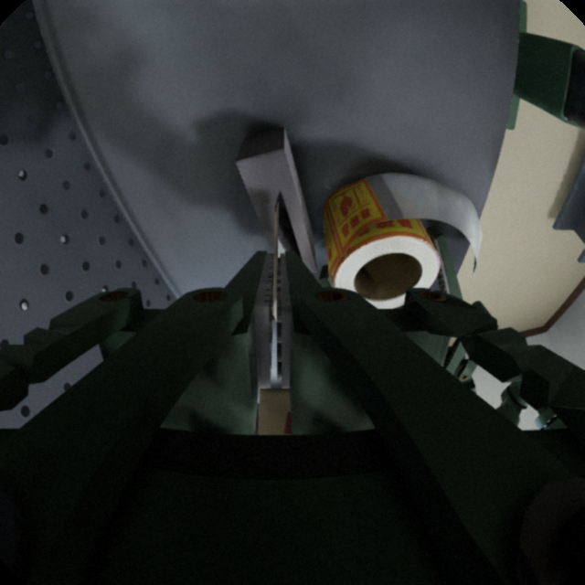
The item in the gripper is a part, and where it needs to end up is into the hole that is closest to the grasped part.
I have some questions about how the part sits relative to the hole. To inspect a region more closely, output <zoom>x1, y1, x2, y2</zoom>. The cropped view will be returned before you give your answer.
<zoom>210, 130, 370, 290</zoom>
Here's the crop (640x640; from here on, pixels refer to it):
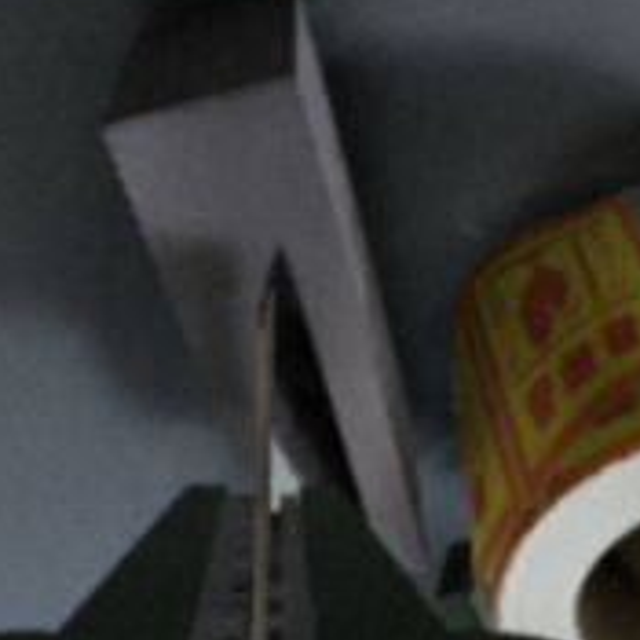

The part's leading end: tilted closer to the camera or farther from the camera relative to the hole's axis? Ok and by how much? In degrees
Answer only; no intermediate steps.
closer, 5.9°

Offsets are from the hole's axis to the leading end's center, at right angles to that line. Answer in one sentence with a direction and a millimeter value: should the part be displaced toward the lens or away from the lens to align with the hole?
It should be displaced 1.6 mm toward the lens.

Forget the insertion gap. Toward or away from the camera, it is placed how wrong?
Too far away from the camera
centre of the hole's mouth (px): (299, 409)
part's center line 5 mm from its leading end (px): (298, 458)
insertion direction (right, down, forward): [-0.02, -0.78, 0.63]
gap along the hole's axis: 2.9 mm
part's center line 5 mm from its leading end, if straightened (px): (297, 455)
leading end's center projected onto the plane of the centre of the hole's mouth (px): (297, 418)
